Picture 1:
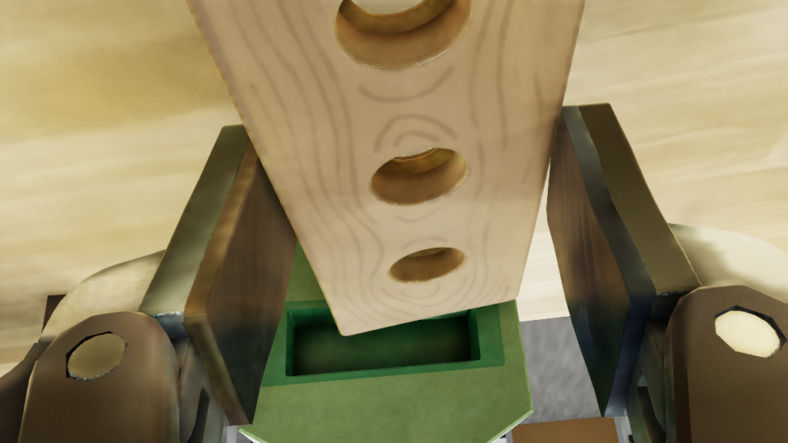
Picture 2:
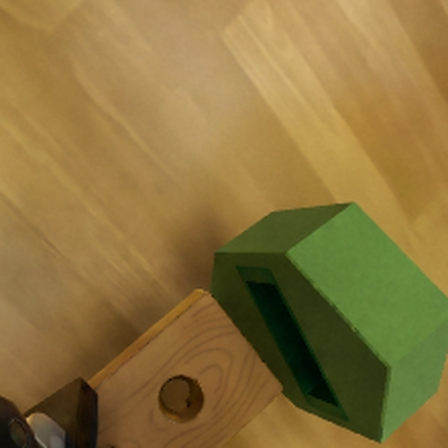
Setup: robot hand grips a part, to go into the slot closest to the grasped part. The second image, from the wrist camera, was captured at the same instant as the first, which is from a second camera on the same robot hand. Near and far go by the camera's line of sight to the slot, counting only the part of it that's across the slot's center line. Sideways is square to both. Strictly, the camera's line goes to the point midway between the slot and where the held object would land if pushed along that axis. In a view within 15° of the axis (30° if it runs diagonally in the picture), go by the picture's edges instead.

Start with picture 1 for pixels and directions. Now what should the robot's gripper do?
Swing the part's rear end 6.8° right and 2.2° toward the camera, pivoting on its leading end. Twist it 6.0° clockwise, as seen from its rear end. Shift the part 9.1 mm left and 6.7 mm toward the camera. Then push it straight in.
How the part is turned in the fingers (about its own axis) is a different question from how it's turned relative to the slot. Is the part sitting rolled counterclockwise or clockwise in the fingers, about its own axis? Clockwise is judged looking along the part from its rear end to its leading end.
counterclockwise
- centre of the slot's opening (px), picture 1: (382, 336)
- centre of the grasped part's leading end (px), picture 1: (426, 300)
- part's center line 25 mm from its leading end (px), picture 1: (421, 251)
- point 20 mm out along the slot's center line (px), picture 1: (384, 310)
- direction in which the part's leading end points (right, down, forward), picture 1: [0.09, 0.49, 0.87]
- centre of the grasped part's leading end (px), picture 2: (243, 335)
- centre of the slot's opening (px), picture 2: (292, 343)
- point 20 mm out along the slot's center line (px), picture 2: (245, 381)
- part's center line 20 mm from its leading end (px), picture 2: (197, 377)
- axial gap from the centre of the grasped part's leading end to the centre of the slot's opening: 11.3 mm
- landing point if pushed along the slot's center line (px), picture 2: (269, 315)
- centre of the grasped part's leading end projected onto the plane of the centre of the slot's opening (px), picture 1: (423, 316)
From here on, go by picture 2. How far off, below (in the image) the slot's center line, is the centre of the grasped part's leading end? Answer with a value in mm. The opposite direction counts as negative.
-11.2
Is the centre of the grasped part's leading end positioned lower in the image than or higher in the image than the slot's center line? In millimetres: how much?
11.2 mm higher
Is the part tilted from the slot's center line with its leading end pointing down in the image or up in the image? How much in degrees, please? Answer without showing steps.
3.8° up
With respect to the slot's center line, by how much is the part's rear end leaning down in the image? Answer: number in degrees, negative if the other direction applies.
3.8
